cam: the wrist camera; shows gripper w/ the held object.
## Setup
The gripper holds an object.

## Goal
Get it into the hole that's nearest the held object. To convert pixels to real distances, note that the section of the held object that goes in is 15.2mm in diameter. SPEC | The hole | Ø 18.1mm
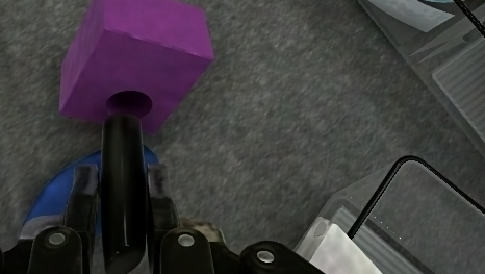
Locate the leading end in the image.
(122, 122)
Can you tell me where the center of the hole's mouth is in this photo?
(128, 105)
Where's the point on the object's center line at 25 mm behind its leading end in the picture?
(122, 185)
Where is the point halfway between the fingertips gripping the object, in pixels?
(123, 190)
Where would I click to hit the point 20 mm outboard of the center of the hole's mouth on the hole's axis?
(131, 150)
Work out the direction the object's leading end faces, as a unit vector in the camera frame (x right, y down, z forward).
[-0.03, -0.80, 0.60]
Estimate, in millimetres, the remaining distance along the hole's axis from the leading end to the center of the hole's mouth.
6.1 mm
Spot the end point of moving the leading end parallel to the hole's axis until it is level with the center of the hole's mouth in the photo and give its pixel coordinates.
(121, 110)
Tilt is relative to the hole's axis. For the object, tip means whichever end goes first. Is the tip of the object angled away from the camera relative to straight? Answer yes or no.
no
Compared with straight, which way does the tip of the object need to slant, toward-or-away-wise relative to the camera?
Away from the camera
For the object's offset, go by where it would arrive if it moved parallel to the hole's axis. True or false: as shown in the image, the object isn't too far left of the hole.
False
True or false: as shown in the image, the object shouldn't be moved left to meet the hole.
True
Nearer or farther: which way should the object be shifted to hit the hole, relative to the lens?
Nearer
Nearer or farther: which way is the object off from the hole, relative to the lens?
Farther
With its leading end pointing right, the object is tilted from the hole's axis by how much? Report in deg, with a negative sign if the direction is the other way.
2
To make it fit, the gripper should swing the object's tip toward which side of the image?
Left
